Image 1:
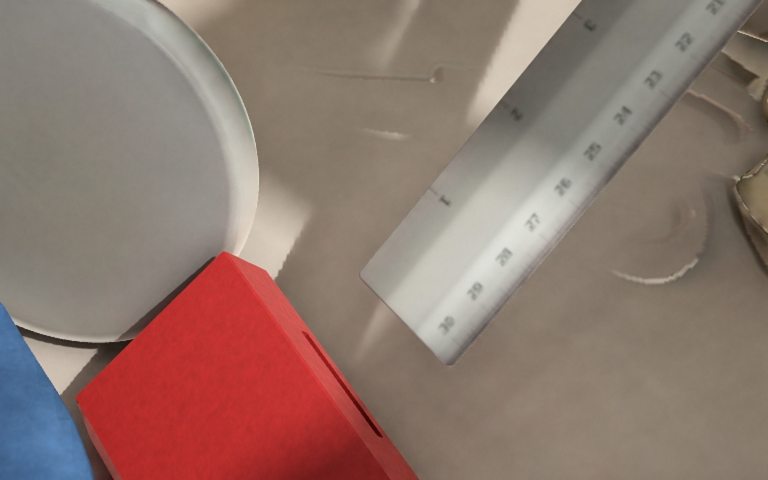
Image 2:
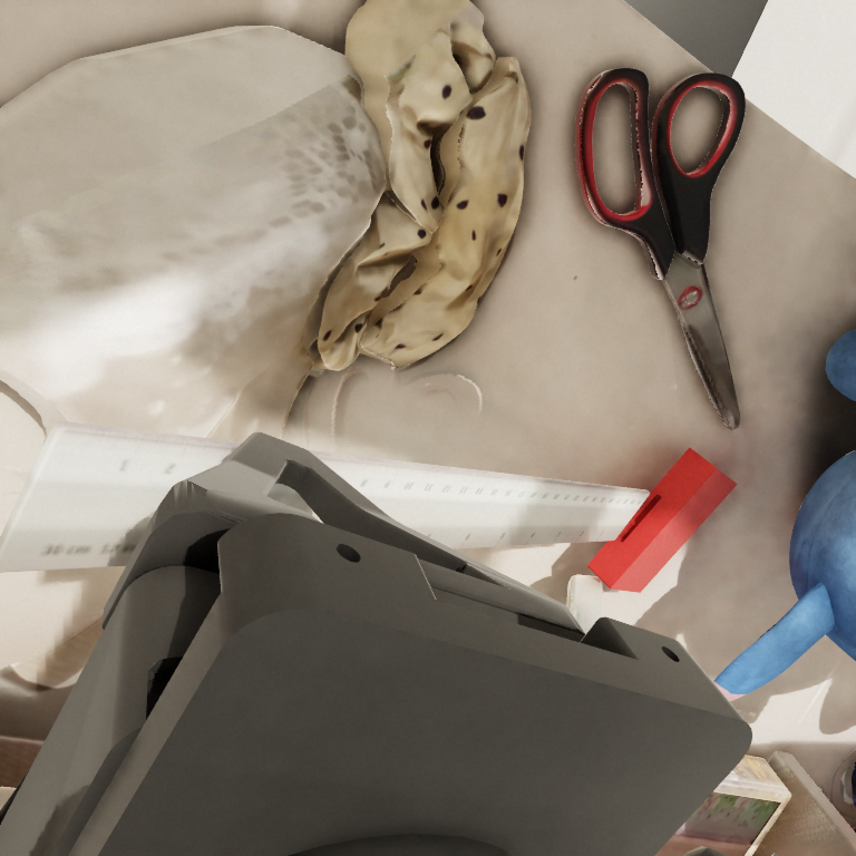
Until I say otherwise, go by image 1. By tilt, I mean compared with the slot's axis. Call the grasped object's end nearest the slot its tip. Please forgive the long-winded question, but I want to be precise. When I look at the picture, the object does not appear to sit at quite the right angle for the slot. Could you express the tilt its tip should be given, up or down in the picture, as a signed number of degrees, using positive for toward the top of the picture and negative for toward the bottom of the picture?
+7°
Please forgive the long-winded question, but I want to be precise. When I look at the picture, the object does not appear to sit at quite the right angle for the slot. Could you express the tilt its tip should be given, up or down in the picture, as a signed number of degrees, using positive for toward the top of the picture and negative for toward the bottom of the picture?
+7°
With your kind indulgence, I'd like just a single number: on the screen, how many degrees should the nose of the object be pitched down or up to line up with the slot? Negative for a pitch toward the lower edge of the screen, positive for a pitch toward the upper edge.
+7°
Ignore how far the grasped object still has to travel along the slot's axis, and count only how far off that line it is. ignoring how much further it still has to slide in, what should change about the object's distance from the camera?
make it farther
